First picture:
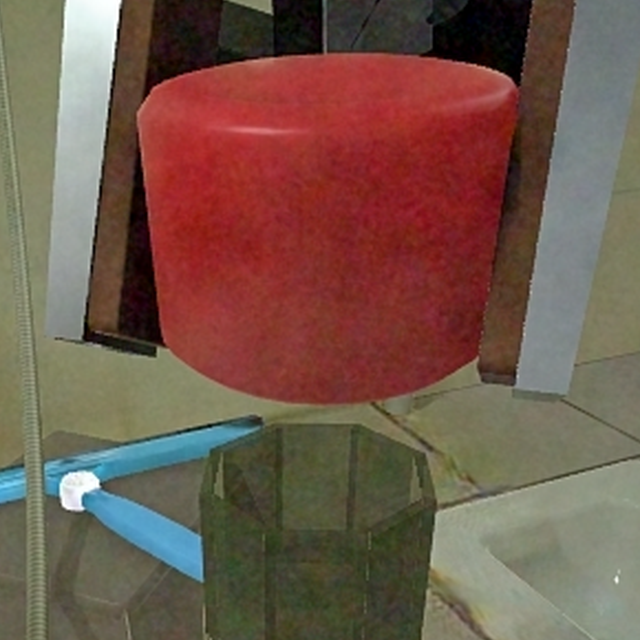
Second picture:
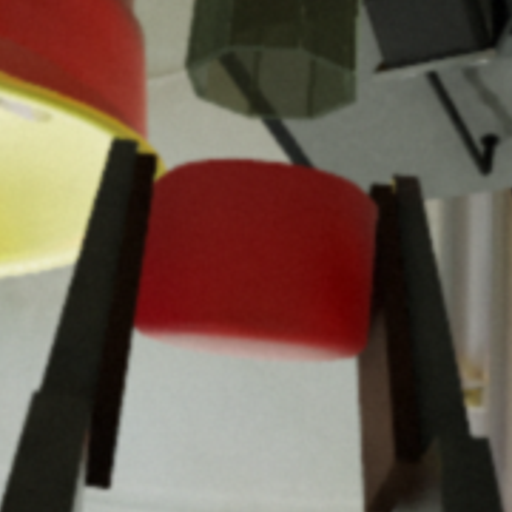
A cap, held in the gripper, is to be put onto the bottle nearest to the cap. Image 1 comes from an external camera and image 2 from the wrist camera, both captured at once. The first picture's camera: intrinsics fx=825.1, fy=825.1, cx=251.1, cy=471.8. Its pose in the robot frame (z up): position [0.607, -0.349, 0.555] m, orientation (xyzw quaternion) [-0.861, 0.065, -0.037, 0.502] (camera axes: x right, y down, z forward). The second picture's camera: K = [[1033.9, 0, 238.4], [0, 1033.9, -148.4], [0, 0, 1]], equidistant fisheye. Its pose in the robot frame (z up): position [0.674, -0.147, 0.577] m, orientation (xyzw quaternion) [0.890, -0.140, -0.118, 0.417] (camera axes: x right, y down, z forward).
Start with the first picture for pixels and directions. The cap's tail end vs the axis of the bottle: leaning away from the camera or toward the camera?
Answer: toward

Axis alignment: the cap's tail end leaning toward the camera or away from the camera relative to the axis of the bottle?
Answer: toward

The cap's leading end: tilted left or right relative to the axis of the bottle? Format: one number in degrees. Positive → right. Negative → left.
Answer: +2

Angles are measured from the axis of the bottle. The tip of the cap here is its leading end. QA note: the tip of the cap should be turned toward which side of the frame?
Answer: Left

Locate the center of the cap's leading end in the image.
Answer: (325, 334)

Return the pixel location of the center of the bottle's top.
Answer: (316, 472)

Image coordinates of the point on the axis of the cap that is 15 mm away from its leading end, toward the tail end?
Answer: (326, 176)

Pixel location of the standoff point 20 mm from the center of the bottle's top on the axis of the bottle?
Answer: (324, 289)

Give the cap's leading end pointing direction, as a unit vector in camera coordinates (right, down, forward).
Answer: [0.04, 0.83, 0.56]

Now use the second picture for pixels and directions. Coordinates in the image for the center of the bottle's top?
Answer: (271, 86)

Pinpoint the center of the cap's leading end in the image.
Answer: (265, 188)

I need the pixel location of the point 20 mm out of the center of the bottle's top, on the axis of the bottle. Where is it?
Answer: (260, 215)

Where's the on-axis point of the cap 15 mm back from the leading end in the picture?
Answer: (253, 293)

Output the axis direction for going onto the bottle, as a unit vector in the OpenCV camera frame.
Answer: [0.09, -0.77, 0.63]

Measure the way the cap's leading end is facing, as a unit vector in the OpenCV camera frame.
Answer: [0.11, -0.83, 0.55]

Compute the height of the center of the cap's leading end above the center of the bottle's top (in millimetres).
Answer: 15.7

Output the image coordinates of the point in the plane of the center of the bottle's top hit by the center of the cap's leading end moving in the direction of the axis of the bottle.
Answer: (274, 88)

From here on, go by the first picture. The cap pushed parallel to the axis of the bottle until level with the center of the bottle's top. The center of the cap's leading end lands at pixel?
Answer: (319, 475)

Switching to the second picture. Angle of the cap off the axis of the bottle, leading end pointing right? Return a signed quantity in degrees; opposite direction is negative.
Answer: +1
